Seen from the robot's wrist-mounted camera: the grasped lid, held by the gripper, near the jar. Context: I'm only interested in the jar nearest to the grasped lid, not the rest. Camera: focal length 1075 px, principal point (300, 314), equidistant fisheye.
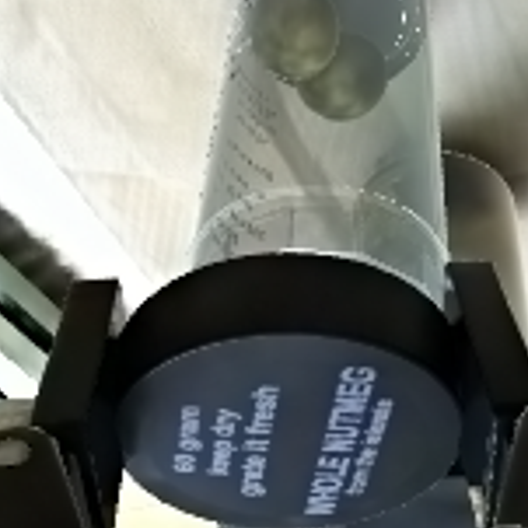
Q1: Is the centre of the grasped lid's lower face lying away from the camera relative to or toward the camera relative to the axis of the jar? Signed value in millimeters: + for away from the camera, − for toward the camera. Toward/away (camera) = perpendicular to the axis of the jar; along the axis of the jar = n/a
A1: -13.2
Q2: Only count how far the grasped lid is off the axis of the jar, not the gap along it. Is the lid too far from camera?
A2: No
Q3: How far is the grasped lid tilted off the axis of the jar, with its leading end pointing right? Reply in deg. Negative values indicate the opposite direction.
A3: -4
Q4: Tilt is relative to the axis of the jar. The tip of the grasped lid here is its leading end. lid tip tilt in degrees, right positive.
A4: -4
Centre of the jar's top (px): (317, 342)
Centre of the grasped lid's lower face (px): (287, 369)
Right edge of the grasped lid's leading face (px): (458, 368)
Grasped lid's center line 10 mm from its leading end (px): (288, 426)
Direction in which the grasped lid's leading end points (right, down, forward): [-0.03, -0.76, 0.65]
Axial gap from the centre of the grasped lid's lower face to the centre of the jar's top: 16.4 mm
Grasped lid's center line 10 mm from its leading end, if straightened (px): (284, 425)
